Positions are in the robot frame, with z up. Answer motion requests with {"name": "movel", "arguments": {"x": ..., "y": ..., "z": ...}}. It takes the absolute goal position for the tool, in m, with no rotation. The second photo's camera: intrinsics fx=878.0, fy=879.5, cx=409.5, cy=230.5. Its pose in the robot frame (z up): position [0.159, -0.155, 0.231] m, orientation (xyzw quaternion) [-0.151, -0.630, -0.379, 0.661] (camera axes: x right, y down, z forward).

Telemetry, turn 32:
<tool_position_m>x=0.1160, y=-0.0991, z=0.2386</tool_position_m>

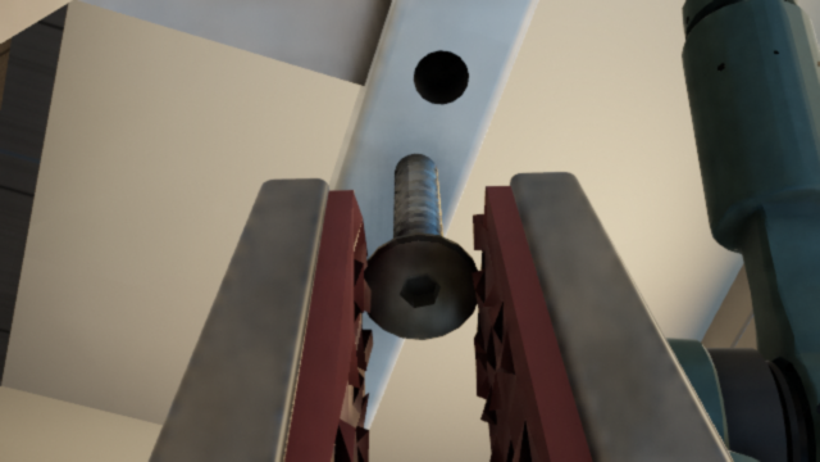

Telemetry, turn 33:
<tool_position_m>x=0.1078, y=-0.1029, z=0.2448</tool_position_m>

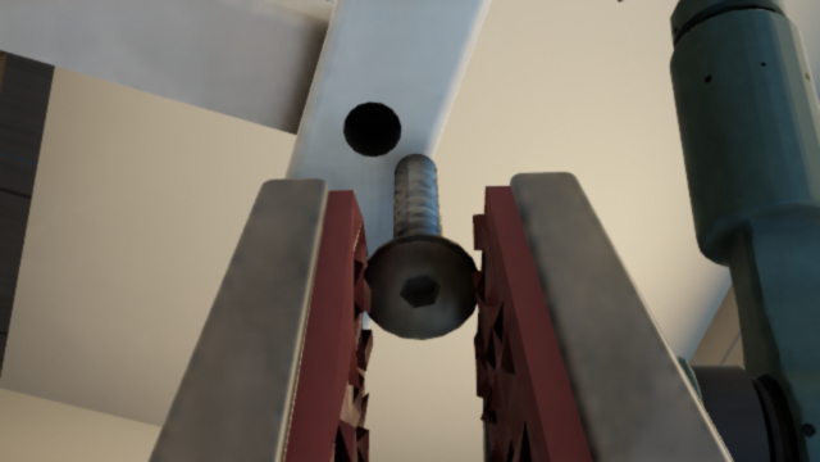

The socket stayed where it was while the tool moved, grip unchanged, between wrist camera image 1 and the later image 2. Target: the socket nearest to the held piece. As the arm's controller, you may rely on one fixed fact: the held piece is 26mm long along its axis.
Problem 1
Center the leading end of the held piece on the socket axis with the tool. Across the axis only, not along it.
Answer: {"name": "movel", "arguments": {"x": 0.1070, "y": -0.1053, "z": 0.2389}}
